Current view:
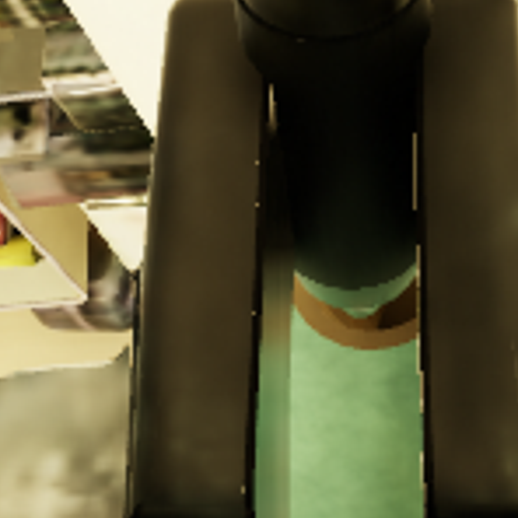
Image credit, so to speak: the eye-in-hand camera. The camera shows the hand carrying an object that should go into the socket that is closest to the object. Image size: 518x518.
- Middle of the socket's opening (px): (379, 255)
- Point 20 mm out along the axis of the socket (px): (300, 156)
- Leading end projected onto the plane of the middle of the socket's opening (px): (370, 316)
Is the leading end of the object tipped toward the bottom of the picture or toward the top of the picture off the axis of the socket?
Down
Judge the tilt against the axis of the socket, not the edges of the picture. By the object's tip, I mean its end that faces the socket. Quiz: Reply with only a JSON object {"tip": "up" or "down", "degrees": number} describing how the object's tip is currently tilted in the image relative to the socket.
{"tip": "down", "degrees": 7}
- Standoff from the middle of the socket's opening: 2.7 mm
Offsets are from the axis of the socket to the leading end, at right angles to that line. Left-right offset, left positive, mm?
0.9 mm
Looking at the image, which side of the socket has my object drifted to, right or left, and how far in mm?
Left, 0.9 mm
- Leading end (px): (360, 305)
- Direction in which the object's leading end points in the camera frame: [0.09, 0.56, 0.82]
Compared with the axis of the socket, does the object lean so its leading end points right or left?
Left
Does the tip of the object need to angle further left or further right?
Further right
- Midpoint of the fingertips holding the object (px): (343, 64)
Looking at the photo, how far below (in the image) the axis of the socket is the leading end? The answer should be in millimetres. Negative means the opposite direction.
5.4
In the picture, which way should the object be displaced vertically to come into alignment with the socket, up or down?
Up
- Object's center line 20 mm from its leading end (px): (348, 173)
